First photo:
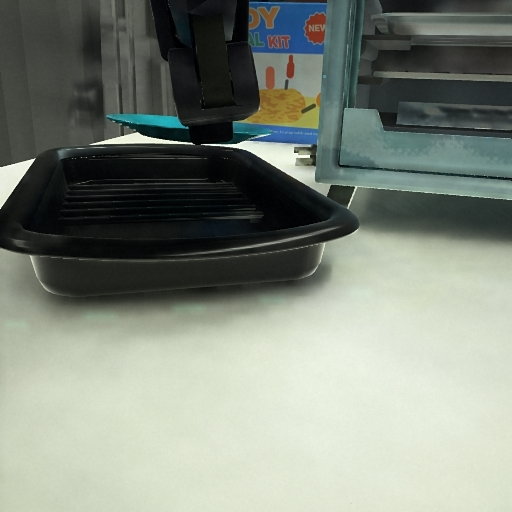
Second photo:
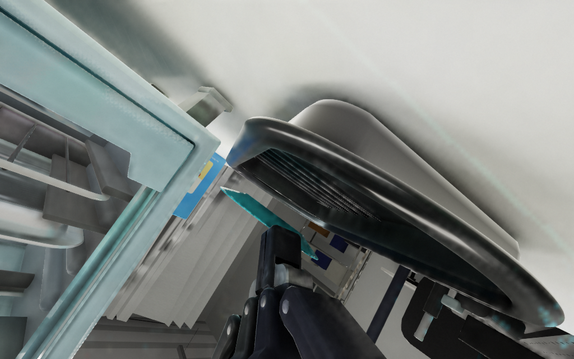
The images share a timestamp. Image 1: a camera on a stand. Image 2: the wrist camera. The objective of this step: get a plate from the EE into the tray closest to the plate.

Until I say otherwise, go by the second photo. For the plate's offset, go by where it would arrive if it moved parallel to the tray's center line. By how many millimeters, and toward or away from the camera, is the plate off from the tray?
12.8 mm away from the camera.
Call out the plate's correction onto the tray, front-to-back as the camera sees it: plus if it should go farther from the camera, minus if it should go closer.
-12.8 mm
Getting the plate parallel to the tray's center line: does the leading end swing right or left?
Left
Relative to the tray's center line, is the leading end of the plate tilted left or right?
Right
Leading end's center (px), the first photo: (190, 137)
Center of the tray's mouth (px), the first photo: (165, 175)
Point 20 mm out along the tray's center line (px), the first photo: (164, 139)
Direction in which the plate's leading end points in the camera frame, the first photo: [-0.10, 0.95, 0.30]
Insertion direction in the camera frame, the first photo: [-0.03, 0.94, 0.34]
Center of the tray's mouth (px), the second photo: (311, 209)
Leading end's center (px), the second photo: (274, 214)
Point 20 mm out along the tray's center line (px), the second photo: (298, 231)
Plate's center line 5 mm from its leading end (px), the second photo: (271, 219)
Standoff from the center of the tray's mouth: 18.5 mm
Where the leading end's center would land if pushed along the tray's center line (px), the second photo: (286, 195)
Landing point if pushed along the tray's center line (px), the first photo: (191, 168)
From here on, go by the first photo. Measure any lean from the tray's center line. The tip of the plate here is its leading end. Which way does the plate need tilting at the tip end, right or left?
Right
